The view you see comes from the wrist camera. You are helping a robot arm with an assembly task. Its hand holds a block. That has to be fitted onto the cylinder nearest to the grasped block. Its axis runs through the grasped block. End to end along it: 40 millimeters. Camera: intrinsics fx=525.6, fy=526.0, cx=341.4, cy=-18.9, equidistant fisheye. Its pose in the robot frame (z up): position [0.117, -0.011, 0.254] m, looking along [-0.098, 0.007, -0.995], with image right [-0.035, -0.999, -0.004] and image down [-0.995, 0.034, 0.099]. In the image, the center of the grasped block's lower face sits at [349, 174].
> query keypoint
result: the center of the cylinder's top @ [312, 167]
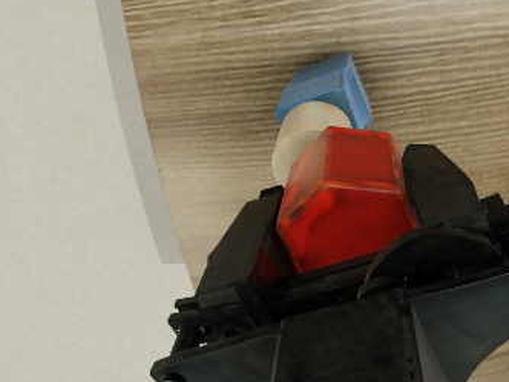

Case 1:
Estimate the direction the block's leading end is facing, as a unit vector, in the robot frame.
[0.01, 0.00, -1.00]
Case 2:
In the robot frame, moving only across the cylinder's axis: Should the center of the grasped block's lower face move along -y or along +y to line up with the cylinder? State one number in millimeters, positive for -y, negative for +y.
-13
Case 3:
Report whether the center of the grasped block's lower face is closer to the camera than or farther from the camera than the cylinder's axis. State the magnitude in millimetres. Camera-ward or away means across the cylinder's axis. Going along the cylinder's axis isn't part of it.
farther, 2 mm
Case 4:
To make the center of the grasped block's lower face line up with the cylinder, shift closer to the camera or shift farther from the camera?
closer
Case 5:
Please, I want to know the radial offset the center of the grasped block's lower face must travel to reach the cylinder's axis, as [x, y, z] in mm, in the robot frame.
[2.9, 12.6, 0.0]
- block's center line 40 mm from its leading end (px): [350, 239]
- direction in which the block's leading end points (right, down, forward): [0.01, -0.11, 0.99]
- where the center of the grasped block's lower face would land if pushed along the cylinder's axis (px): [349, 173]
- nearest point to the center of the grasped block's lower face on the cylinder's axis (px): [312, 168]
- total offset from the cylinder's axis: 13 mm
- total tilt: 1 degree
